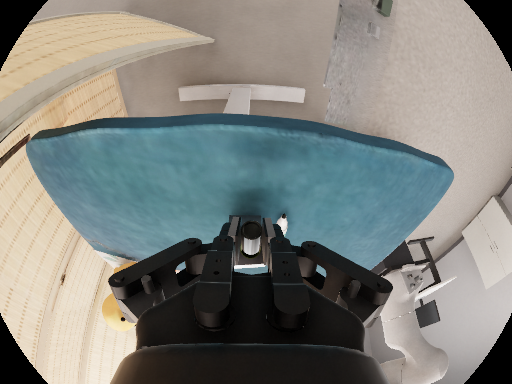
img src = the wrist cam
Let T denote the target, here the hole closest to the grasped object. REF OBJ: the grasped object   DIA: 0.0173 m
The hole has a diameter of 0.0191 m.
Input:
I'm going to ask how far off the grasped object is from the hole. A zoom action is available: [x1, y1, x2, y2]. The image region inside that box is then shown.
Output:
[190, 200, 290, 300]
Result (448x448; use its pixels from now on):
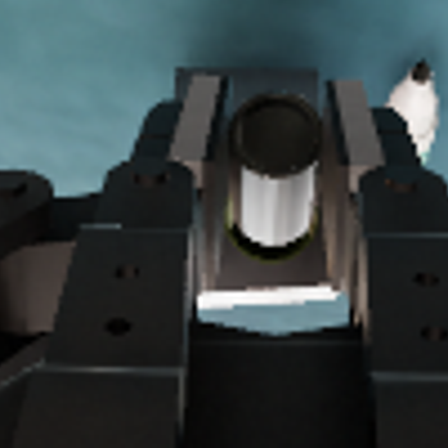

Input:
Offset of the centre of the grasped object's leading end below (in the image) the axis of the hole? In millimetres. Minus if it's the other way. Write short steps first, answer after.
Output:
Leading end at (273, 205), hole at (271, 216)
Gap along the axis ≈ 7.8 mm
Pushed straight in, it lands at (272, 212)
Its miss has a component of 4.0 px up in the image
Scale that way ≈ 4.52 px/mm
Offset = 4.0 / 4.52 = 0.9 mm
Final answer: -0.9

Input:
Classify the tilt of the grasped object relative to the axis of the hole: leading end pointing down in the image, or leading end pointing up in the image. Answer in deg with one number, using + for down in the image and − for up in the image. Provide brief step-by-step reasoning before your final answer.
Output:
Leading end at (273, 205)
30 mm back along its center line: (275, 153)
If it were straight, that would be at (275, 173)
The difference has a component of 20.6 px up in the image
At about 5.52 px/mm, that's 20.6 / 5.52 = 3.7 mm
Its back end leans asin(3.7 / 30) = 7° that way, so its leading end points down in the image
Final answer: 7

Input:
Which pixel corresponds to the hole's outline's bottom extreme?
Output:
(271, 259)

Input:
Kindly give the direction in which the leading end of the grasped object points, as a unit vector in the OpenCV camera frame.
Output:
[-0.04, 0.55, 0.83]
